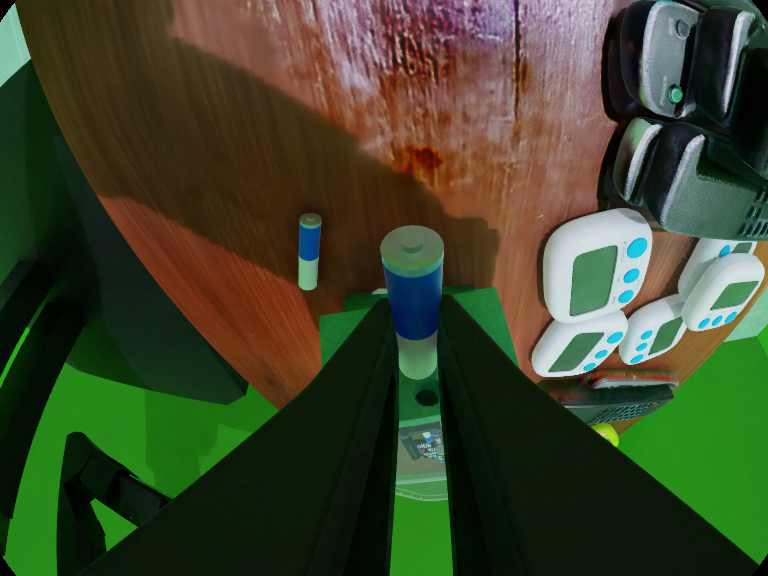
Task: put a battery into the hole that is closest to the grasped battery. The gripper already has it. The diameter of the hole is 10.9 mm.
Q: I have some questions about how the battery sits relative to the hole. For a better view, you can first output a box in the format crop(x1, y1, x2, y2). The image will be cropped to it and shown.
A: crop(300, 220, 500, 420)
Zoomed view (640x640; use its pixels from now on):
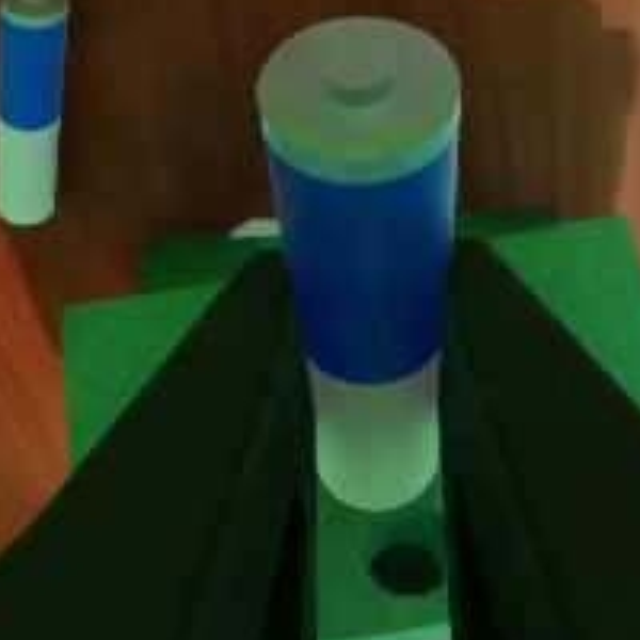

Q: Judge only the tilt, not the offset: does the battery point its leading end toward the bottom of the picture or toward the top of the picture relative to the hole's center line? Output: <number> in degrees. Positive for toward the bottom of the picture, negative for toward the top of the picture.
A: 10

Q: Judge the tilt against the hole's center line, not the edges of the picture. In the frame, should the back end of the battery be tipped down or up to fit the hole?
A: down

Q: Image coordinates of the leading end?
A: (377, 457)

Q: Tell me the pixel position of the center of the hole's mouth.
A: (410, 549)

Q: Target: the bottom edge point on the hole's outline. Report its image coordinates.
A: (412, 596)

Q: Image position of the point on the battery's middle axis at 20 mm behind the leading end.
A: (371, 335)

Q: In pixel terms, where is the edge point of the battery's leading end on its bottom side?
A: (378, 513)

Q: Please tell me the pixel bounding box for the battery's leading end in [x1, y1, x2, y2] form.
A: [316, 404, 437, 513]

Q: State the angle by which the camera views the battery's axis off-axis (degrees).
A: 25

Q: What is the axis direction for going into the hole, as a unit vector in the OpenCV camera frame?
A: [0.10, 0.47, 0.88]

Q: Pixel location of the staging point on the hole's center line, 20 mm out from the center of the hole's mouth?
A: (416, 515)

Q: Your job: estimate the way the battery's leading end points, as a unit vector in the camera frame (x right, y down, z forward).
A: [0.11, 0.62, 0.78]

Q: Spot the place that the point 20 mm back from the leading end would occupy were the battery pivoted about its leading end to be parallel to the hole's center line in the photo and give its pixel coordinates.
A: (375, 382)

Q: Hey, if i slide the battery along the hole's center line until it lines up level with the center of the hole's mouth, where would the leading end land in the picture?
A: (377, 528)
